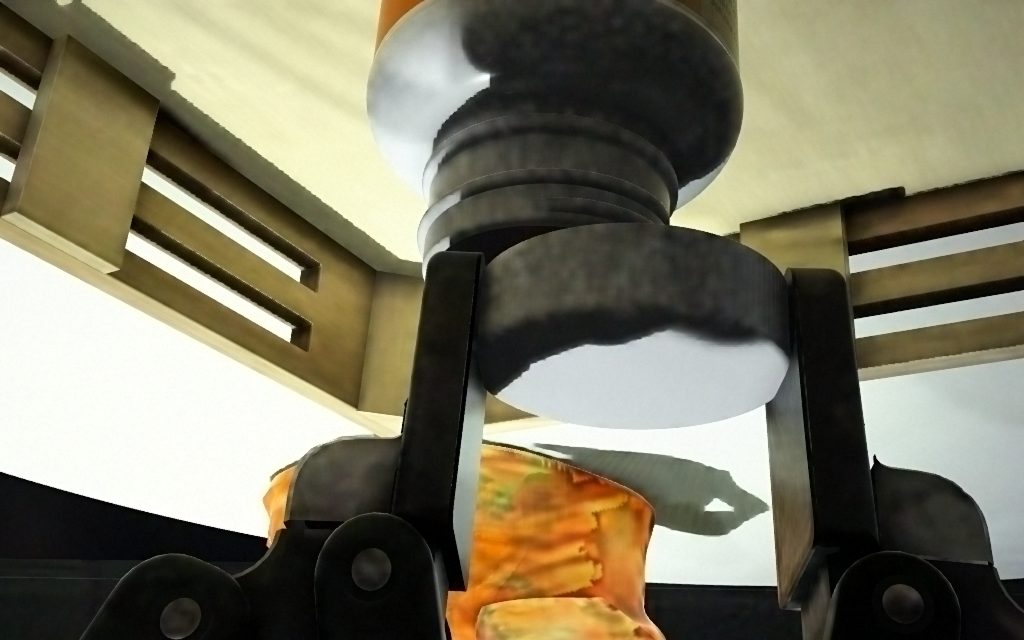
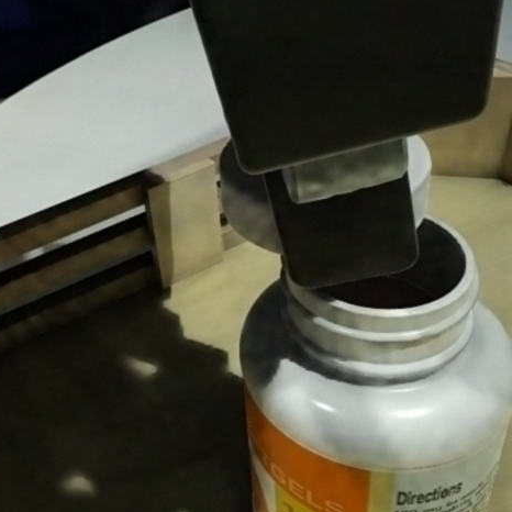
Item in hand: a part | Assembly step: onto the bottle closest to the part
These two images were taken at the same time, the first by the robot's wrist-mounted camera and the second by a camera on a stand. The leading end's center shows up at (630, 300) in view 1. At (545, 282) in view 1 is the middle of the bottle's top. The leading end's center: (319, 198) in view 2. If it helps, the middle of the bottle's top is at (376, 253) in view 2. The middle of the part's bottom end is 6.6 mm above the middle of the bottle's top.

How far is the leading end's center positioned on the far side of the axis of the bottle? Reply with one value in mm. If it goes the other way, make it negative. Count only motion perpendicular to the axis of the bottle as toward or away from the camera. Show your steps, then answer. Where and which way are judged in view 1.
View 1: leading end at (630, 300), bottle at (545, 282)
View 2: leading end at (319, 198), bottle at (376, 253)
Let g be the gap along the axis, d the offset away from view 1's camera, and s the offset to the right in view 1
s ≈ 11.7 mm
In view 1 it looks 1.7 mm out along the axis: 0.89 g + 0.46 d - 0.02 s = 1.7
In view 2 it looks -11.6 mm across the axis (right is positive): 0.95 d - 0.3 s = -11.6
Solving: g = 6.6 mm, d = -8.5 mm
Answer: -8.5
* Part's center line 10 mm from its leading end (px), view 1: (629, 370)
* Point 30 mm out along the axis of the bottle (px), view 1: (534, 487)
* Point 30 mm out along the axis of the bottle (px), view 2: (384, 121)
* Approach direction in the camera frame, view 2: [0.18, 0.82, 0.55]
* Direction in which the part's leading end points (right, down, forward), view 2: [0.18, 0.81, 0.55]
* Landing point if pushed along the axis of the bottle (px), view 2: (319, 223)
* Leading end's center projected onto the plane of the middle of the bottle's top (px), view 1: (630, 256)

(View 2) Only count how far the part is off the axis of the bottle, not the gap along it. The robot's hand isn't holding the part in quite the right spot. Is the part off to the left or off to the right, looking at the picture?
It's off to the left.

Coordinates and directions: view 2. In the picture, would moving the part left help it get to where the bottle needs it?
No
